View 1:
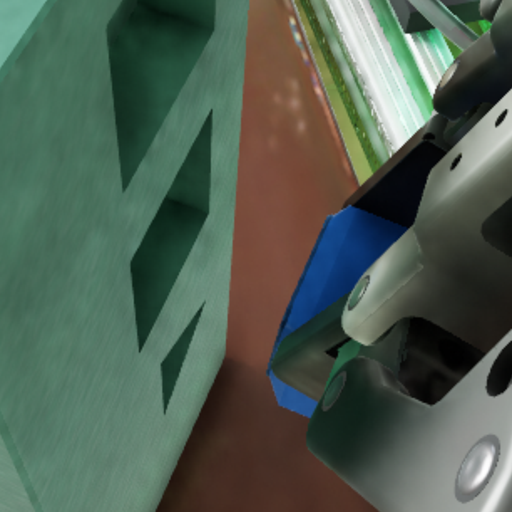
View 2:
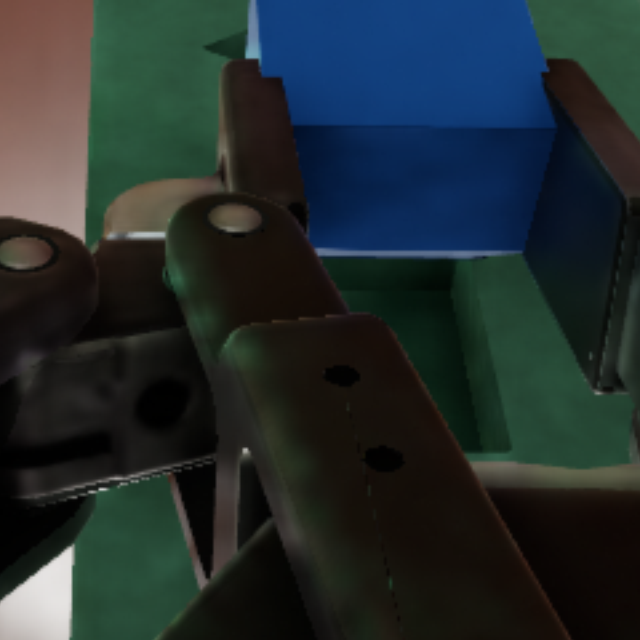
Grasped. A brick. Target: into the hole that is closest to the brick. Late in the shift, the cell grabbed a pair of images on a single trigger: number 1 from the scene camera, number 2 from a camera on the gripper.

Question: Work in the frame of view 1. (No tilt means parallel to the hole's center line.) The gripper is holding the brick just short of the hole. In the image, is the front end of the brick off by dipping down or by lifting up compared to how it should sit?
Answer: up
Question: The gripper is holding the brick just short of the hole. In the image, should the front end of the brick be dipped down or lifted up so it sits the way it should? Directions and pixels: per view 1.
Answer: down
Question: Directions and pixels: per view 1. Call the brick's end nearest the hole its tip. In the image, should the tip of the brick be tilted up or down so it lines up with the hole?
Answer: down
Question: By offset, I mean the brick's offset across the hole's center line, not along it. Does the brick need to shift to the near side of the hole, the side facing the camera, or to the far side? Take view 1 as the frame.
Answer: near
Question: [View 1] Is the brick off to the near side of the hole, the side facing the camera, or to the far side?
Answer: far
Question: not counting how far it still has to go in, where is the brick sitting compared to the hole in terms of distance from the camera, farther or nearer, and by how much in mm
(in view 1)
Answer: farther, 2.5 mm
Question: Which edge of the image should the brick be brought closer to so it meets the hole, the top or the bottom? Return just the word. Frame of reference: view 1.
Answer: top
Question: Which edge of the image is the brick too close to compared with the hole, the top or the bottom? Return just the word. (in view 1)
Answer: bottom
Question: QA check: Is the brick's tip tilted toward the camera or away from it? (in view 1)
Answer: The tip is tilted 2° toward the camera.
